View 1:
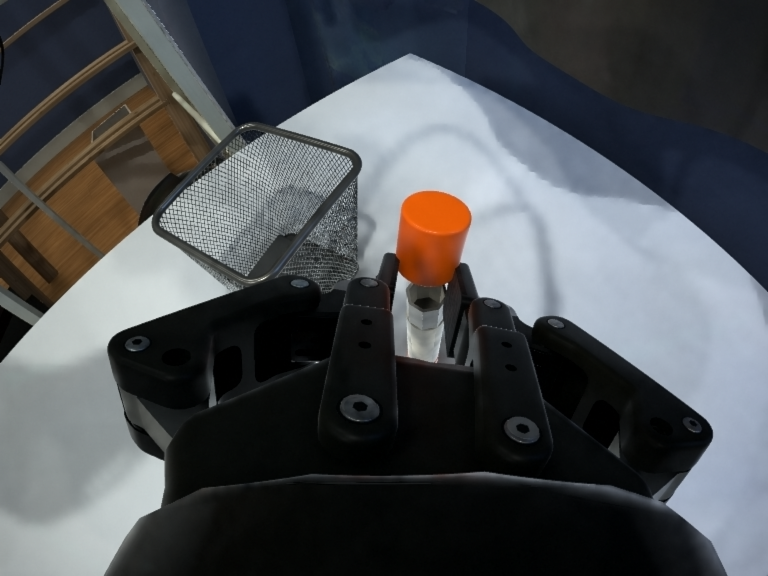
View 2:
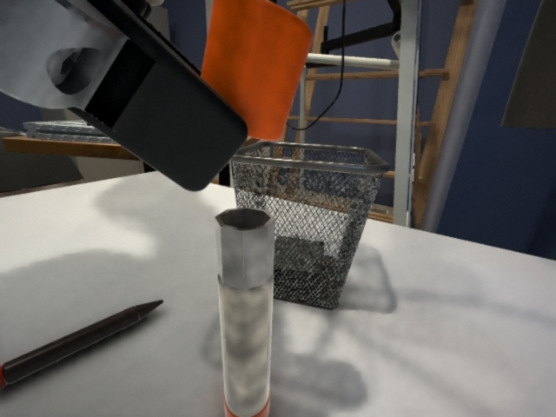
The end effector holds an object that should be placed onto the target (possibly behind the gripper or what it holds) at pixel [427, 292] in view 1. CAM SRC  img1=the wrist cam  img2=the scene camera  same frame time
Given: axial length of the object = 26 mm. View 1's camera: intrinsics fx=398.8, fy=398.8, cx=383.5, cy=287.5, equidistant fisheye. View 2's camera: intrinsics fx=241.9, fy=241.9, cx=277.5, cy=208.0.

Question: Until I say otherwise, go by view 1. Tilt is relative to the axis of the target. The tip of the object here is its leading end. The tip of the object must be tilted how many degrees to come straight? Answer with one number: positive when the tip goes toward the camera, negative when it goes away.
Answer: -14°

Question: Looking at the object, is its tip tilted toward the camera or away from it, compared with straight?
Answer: toward

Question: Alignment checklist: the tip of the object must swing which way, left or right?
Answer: right

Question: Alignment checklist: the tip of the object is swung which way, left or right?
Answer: left

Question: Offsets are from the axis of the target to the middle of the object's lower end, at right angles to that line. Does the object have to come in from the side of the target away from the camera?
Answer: No

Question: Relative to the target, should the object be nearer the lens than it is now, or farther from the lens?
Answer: Farther
